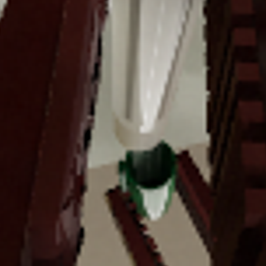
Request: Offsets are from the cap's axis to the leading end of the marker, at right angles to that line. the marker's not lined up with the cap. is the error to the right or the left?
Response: to the left
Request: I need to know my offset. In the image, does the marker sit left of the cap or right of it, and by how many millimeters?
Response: Left of it, 2 mm
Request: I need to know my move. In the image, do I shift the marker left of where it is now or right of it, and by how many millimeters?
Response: Right of it, 2 mm
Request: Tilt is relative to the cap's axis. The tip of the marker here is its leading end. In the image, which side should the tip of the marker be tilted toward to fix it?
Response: Right
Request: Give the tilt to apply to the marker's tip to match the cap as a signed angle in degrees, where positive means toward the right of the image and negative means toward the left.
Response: +3°
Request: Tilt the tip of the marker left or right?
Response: Right
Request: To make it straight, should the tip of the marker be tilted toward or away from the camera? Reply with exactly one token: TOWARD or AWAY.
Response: TOWARD
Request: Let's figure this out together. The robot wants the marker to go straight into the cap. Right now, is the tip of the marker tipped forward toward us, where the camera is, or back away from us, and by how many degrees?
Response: Back away from us, 7 degrees.
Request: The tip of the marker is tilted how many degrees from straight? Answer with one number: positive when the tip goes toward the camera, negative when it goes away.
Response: -7°
